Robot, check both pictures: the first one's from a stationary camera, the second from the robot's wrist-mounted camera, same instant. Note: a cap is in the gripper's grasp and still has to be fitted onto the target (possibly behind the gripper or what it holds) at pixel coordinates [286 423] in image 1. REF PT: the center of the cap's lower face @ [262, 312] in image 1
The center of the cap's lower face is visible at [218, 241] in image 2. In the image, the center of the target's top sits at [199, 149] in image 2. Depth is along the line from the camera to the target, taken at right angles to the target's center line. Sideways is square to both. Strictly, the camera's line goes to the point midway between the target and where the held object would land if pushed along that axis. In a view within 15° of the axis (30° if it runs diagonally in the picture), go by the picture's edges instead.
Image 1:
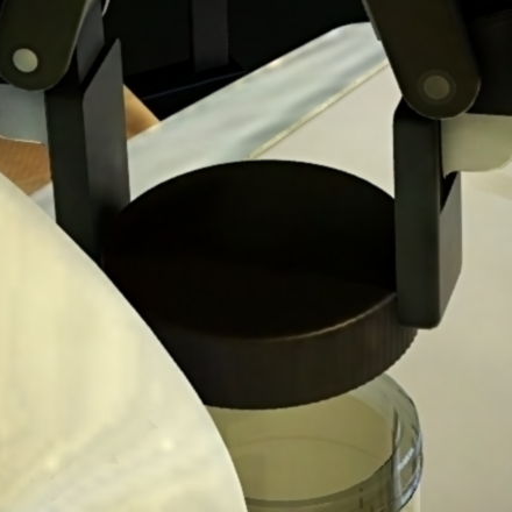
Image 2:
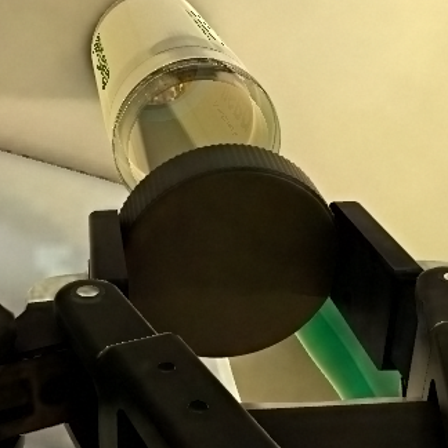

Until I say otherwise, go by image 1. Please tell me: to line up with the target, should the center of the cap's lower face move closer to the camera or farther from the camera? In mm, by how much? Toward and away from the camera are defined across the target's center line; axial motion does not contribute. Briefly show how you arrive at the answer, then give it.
Image 1: leading end at [262, 312], target at [286, 423]
Image 2: leading end at [218, 241], target at [199, 149]
Let g be the gap along the axis, d the offset away from image 1's camera, and s the offset to the right in image 1
s ≈ -3.4 mm
In image 1 it looks 17.8 mm out along the axis: 0.79 g + 0.62 d = 17.8
In image 2 it looks 21.9 mm out along the axis: 0.43 g - 0.88 d + 0.19 s = 21.9
Solving: g = 30.8 mm, d = -10.6 mm
So: 10.6 mm farther
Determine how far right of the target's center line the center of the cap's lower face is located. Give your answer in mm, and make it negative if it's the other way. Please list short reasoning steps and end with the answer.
Leading end at [262, 312], target at [286, 423]
Gap along the axis ≈ 30.9 mm
Pushed straight on, it lands at [267, 463]
Its miss has a component of 20.3 px left
Scale that way ≈ 6.0 px/mm
Offset = 20.3 / 6.0 = 3.4 mm
So: -3.4
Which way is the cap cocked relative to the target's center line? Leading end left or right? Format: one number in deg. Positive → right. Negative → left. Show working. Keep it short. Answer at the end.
Leading end at [262, 312]
10 mm back along its center line: [259, 260]
If it were straight, that would be at [260, 260]
The difference has a component of 0.9 px left
At about 6.34 px/mm, that's 0.9 / 6.34 = 0.1 mm
Its rear end leans asin(0.1 / 10) = 1° that way, so its leading end points right
So: +1
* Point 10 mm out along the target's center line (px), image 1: [285, 376]
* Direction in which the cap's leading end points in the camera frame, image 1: [0.03, 0.83, 0.55]
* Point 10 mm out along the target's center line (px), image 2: [206, 164]
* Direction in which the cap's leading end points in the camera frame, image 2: [-0.05, -0.47, 0.88]
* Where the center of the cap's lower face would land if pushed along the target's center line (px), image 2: [194, 186]
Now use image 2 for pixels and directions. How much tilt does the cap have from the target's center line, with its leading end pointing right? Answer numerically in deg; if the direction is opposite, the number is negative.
+1
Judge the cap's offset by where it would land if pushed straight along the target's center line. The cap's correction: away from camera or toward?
Toward the camera.
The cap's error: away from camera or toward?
Away from the camera.
